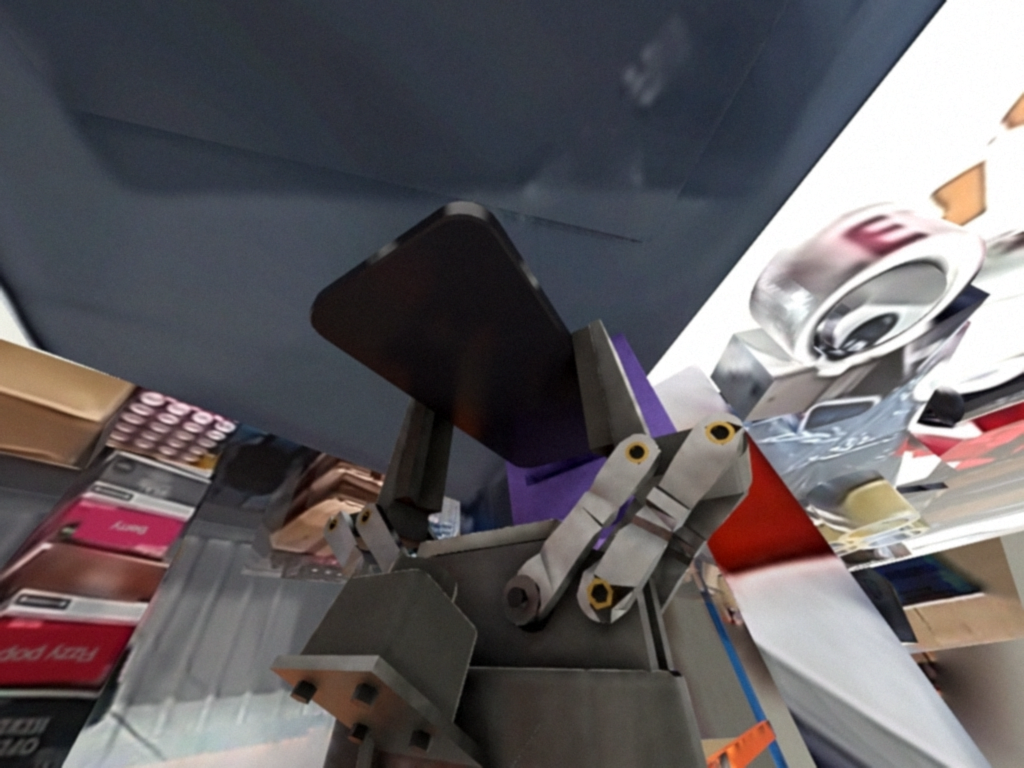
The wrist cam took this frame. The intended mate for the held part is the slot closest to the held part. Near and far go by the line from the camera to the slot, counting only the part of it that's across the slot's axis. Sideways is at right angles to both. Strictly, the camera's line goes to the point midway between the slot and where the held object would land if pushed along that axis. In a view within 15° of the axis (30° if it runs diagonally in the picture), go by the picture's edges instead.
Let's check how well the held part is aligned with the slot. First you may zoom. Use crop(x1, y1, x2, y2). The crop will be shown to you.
crop(280, 170, 680, 570)
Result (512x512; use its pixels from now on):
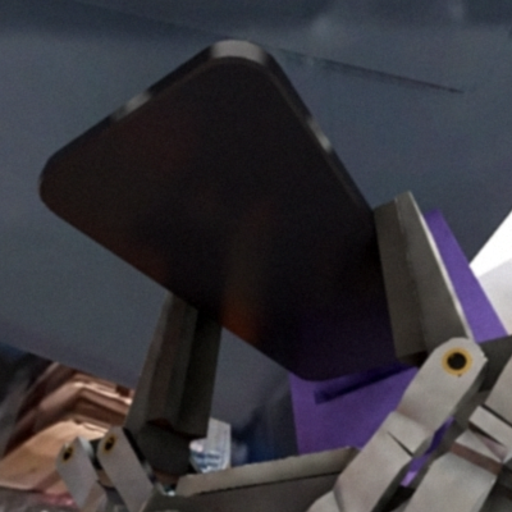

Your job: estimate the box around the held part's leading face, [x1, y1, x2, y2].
[318, 334, 440, 383]

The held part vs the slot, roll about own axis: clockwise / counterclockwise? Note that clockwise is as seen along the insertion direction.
Clockwise

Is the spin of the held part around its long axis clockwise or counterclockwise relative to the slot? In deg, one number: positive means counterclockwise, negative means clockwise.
-8

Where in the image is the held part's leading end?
(375, 360)

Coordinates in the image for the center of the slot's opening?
(379, 369)

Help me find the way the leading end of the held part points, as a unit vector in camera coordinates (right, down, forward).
[0.51, 0.51, 0.69]

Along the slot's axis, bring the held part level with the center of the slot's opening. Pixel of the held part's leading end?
(381, 367)

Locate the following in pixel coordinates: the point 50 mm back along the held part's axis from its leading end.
(329, 316)

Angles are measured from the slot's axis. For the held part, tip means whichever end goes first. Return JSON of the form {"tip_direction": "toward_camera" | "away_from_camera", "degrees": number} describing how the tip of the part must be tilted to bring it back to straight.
{"tip_direction": "toward_camera", "degrees": 2}

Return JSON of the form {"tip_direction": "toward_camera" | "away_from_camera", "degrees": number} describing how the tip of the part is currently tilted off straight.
{"tip_direction": "away_from_camera", "degrees": 2}

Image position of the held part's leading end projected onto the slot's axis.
(373, 362)

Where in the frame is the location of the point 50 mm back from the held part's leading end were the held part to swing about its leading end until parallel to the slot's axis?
(327, 312)

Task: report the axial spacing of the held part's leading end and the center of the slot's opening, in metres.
0.0088 m

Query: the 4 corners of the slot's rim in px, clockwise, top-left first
(312, 386), (449, 330), (457, 350), (315, 406)
